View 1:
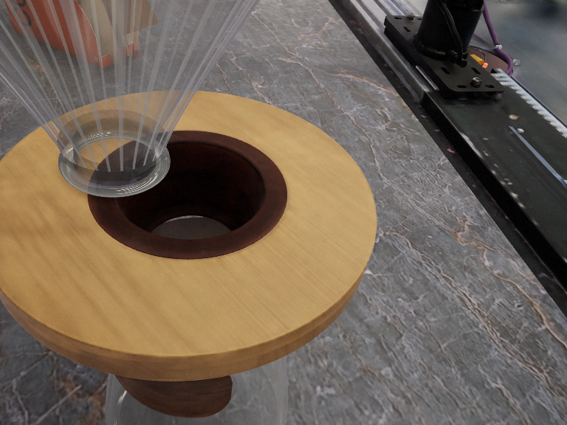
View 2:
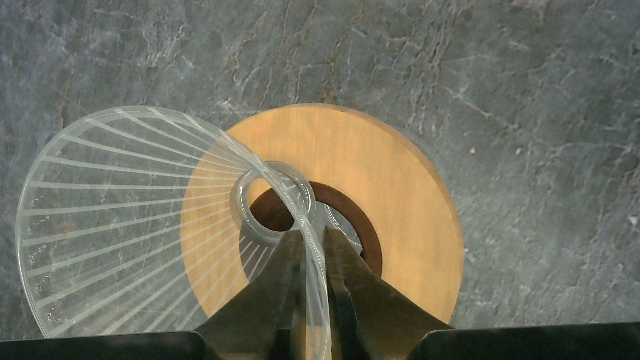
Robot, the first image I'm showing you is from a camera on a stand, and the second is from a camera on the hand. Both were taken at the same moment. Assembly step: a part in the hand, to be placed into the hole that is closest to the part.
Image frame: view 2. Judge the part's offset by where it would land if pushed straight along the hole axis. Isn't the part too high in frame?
Yes
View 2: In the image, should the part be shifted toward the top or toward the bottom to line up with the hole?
Toward the bottom
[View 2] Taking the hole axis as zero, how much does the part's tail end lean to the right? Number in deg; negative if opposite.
1
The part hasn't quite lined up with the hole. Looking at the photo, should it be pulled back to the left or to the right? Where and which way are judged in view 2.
It should be pulled back to the right.
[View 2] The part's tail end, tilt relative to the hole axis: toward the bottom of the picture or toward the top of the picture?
Down
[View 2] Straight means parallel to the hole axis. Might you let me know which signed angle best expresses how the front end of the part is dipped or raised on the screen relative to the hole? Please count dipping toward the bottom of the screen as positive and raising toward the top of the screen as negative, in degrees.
-2°
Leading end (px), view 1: (116, 163)
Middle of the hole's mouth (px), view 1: (191, 185)
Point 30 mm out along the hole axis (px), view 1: (190, 102)
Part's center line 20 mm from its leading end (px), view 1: (111, 109)
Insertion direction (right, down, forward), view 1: [-0.12, 0.72, 0.68]
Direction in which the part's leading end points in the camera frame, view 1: [-0.16, 0.71, 0.68]
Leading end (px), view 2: (276, 200)
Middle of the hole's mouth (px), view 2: (307, 255)
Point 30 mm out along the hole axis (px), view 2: (276, 285)
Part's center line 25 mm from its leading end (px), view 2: (248, 221)
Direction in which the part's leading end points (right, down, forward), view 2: [0.32, -0.26, 0.91]
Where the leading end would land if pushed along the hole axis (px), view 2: (278, 200)
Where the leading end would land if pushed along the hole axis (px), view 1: (116, 166)
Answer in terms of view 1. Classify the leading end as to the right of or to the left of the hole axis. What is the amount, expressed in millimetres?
22.5 mm left
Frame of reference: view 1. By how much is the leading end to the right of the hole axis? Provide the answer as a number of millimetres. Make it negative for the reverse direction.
-22.5
